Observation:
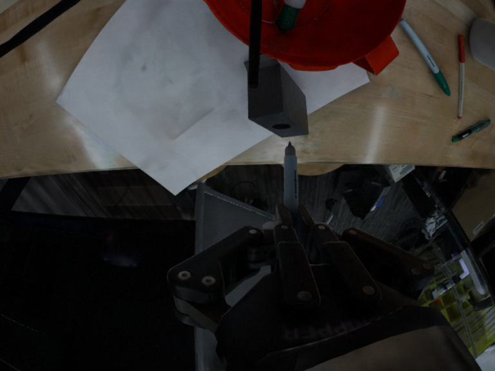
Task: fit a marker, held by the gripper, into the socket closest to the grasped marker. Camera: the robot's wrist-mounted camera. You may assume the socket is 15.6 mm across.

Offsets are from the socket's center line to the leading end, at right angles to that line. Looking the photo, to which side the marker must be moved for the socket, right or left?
Left
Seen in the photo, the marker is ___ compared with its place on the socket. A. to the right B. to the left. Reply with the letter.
A
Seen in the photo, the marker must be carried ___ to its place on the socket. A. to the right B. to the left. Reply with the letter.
B
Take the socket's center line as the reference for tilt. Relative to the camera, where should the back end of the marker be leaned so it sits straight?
Away from the camera
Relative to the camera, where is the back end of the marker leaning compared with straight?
Toward the camera
